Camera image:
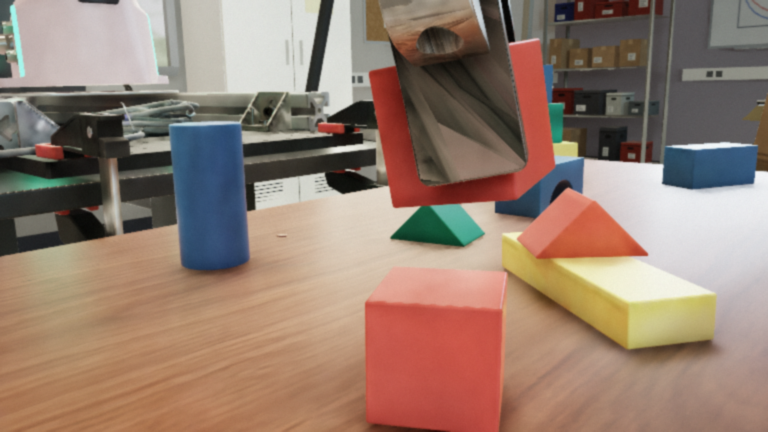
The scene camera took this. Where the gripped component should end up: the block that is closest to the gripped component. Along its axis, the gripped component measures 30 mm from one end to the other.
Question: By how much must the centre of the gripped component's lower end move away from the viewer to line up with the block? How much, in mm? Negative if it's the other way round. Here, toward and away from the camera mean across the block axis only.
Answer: -1
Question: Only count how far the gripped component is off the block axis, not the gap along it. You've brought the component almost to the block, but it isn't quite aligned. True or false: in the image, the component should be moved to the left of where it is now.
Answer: True
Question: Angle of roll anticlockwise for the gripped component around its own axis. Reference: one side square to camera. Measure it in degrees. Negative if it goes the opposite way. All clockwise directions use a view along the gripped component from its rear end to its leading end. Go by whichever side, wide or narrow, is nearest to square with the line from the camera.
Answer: -23
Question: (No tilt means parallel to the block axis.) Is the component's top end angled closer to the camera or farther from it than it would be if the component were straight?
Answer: It's angled closer to the camera.
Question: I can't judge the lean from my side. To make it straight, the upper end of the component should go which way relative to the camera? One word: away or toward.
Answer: away
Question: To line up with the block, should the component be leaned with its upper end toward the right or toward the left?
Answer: Its upper end should be leaned toward the right.
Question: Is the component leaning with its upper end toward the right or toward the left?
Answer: Its upper end is leaning toward the left.
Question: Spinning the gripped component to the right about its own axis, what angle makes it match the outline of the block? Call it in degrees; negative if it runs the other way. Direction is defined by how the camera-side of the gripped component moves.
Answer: 17
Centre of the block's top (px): (440, 284)
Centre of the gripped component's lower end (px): (476, 187)
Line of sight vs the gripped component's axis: 79°
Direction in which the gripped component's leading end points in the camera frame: [0.19, 0.96, 0.21]
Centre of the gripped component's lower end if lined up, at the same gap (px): (440, 188)
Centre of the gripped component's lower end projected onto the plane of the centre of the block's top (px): (475, 284)
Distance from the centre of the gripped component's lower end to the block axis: 8 mm
